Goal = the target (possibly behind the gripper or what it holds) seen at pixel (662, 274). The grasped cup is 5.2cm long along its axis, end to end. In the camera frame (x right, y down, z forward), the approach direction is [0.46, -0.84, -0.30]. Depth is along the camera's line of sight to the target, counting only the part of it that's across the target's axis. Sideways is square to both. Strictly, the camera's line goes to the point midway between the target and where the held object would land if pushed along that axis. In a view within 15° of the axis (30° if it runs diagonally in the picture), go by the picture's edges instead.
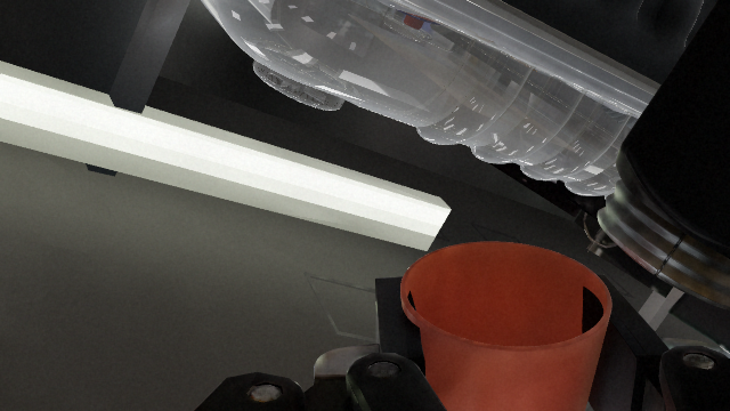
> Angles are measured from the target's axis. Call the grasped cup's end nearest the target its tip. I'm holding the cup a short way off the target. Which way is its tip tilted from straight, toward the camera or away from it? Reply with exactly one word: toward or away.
toward
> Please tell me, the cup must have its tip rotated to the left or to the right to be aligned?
To the right.
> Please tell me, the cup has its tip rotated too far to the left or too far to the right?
Too far to the left.
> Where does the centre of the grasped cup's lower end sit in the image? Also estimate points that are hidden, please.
(504, 286)
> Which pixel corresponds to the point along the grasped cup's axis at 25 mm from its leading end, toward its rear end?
(497, 391)
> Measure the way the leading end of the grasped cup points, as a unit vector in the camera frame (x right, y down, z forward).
[-0.02, -0.91, -0.40]
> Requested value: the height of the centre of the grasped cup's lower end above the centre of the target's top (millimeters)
16.9 mm
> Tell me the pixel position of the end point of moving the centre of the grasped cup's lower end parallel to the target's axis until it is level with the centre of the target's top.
(550, 213)
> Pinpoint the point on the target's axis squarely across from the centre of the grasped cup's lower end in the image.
(612, 344)
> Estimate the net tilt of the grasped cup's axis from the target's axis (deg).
28.3°
